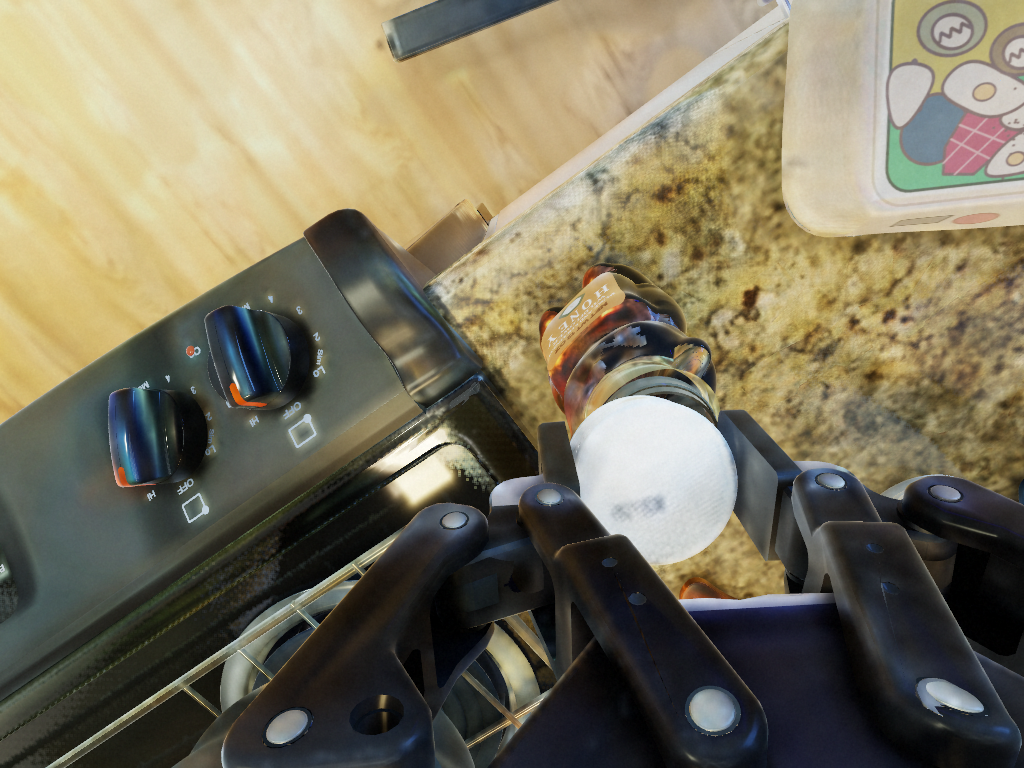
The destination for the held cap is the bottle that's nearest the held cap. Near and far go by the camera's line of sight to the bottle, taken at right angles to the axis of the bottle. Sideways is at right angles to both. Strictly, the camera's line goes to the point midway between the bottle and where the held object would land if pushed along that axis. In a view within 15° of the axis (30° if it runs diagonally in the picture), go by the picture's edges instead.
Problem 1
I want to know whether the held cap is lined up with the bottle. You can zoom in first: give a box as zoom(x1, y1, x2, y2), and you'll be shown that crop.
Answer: zoom(460, 310, 790, 640)
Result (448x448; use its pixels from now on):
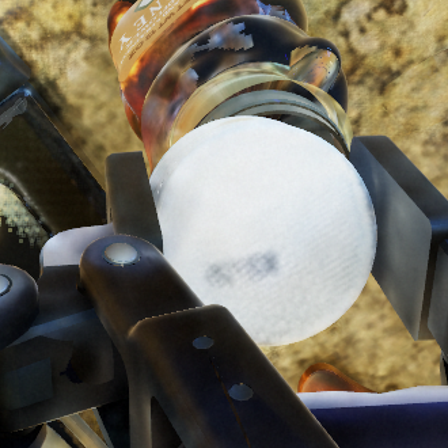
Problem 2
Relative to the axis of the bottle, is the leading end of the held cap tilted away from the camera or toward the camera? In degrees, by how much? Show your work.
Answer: Leading end at [244, 219]
10 mm back along its center line: [255, 227]
If it were straight, that would be at [254, 244]
The difference has a component of 13.6 px toward the camera
At about 4.74 px/mm, that's 13.6 / 4.74 = 2.9 mm
Its tail end leans asin(2.9 / 10) = 17° that way, so its leading end points away from the camera
Answer: away, 17°
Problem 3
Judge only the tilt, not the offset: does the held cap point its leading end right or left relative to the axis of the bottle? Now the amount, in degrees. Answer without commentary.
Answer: left, 8°
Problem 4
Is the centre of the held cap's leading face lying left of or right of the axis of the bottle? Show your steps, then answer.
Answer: Leading end at [244, 219], bottle at [273, 184]
Gap along the axis ≈ 10.0 mm
Pushed straight on, it lands at [235, 196]
Its miss has a component of 39.7 px left
Scale that way ≈ 4.87 px/mm
Offset = 39.7 / 4.87 = 8.2 mm
Answer: left
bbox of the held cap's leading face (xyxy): [141, 115, 348, 322]
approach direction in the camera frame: [0.00, -0.34, 0.94]
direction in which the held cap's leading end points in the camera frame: [0.00, -0.02, 1.00]
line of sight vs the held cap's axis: 14°
